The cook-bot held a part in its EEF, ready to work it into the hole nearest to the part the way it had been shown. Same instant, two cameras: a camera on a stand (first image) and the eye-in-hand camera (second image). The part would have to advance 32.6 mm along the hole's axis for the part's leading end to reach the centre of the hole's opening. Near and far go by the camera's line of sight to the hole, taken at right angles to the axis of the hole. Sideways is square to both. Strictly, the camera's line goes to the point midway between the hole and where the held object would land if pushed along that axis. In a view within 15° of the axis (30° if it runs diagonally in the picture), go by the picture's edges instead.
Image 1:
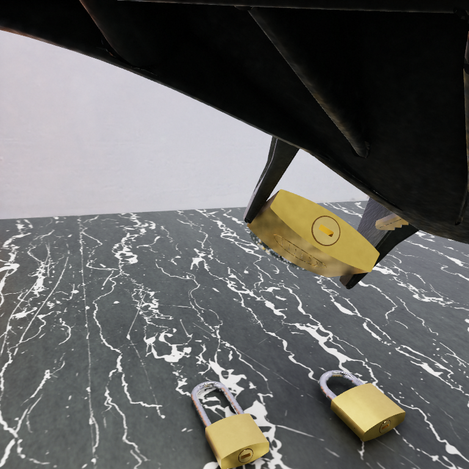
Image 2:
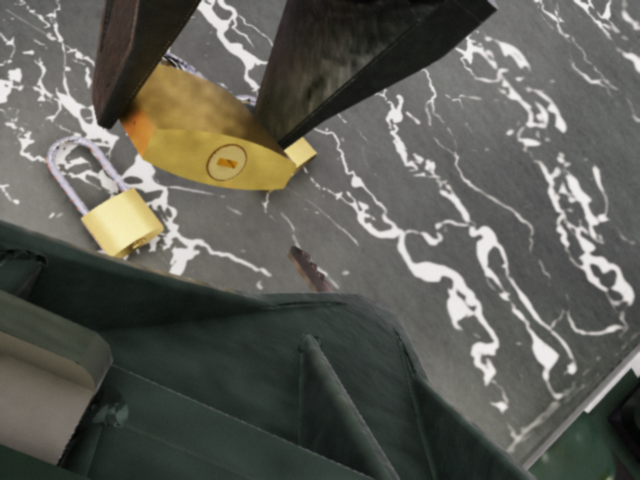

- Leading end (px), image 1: (378, 226)
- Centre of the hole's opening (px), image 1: (326, 230)
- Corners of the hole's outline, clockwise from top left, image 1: (320, 223), (334, 232), (331, 237), (318, 229)
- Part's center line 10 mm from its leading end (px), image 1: (397, 219)
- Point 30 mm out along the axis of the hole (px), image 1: (367, 215)
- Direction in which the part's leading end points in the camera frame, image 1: [-0.17, 0.18, 0.97]
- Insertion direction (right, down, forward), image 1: [-0.21, 0.15, 0.97]
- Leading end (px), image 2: (291, 248)
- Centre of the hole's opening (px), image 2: (227, 163)
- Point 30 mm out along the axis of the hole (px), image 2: (279, 232)
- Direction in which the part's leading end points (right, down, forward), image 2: [-0.49, -0.62, 0.61]
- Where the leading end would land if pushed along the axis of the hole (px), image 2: (234, 172)
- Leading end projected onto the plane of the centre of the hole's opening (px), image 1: (331, 241)
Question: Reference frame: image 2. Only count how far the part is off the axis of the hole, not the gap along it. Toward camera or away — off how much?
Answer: 4.5 mm away from the camera.
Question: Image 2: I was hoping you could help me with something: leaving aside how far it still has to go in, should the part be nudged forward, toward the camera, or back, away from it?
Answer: forward
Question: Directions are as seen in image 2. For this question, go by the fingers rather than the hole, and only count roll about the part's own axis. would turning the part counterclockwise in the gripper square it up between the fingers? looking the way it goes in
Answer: no
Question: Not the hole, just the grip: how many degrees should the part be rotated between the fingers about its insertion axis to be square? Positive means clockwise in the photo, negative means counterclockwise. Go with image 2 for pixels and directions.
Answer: 15°
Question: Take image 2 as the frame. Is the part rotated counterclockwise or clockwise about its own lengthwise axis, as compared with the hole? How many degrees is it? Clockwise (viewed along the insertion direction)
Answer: 14 degrees counterclockwise
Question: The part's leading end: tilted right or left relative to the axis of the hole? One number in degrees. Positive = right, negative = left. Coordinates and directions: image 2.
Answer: +1
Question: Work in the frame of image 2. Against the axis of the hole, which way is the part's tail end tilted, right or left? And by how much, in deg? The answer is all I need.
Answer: 1 degree left
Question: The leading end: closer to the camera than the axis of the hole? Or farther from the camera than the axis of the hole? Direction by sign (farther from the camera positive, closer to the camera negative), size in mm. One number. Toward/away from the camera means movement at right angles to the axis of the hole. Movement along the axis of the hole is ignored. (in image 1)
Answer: +0.5
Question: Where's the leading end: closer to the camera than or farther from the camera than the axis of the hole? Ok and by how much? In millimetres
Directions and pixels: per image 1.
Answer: 0.5 mm farther
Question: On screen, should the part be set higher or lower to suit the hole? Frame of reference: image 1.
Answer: higher
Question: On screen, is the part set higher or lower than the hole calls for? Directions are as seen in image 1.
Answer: lower
